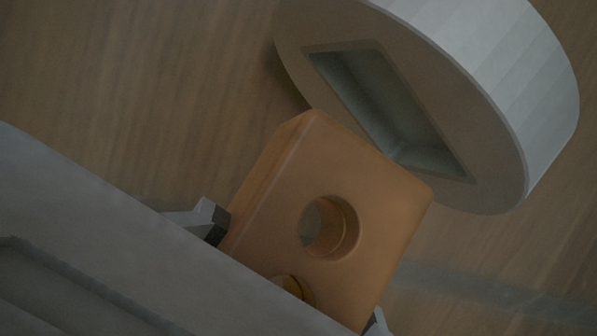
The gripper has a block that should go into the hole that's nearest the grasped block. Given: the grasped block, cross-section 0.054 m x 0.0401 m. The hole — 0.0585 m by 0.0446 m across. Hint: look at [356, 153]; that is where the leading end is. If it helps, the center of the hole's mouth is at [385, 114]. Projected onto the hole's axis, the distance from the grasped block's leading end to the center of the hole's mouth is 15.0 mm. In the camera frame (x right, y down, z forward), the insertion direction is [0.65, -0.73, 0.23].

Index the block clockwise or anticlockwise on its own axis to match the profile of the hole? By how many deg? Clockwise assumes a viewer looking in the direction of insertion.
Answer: Clockwise, 16°

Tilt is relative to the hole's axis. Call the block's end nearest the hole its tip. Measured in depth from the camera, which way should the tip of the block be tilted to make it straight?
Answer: Away from the camera

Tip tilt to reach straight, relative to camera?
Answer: 2° away from the camera.

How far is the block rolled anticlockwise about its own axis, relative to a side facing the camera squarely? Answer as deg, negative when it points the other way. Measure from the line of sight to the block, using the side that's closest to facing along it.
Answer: -17

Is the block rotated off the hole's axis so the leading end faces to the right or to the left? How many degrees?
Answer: Left, 10°

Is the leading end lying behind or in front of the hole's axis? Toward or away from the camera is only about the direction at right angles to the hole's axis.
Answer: Behind

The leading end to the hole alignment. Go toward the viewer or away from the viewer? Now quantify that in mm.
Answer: Toward, 9.6 mm
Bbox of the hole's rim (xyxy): [305, 47, 470, 178]
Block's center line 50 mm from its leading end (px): [285, 273]
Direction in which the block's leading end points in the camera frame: [0.51, -0.84, 0.20]
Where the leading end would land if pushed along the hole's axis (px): [381, 124]
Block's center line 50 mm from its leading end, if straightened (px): [265, 258]
